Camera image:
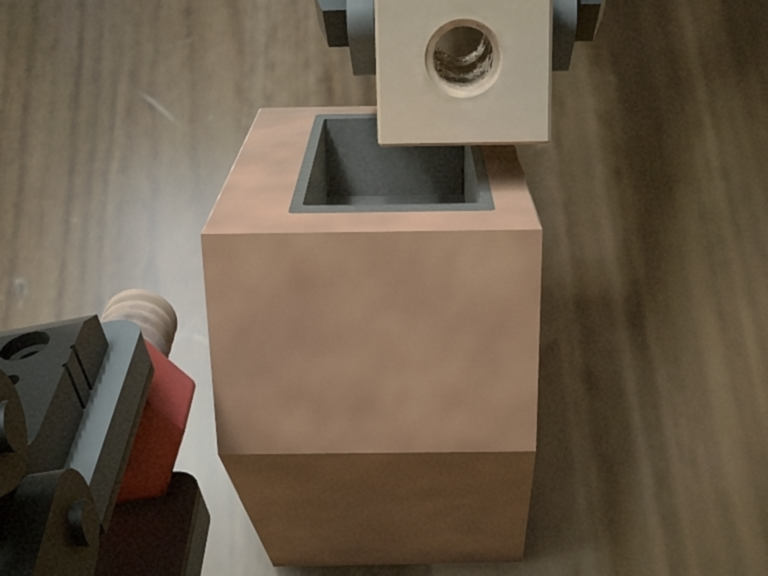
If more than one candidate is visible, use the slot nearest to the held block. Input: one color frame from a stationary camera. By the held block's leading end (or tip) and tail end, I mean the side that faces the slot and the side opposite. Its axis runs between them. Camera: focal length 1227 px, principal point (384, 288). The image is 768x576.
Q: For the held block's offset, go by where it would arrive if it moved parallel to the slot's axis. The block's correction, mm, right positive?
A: -13 mm

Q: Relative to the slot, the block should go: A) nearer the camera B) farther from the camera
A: A

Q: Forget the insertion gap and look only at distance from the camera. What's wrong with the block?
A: Too far from the camera.

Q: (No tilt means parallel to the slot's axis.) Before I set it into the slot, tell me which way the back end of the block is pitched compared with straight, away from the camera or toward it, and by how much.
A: Away from the camera by 5°

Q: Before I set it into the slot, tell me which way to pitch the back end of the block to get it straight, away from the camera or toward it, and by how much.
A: Toward the camera by 5°

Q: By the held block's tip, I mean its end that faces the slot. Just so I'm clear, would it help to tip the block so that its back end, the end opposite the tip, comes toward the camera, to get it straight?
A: Yes
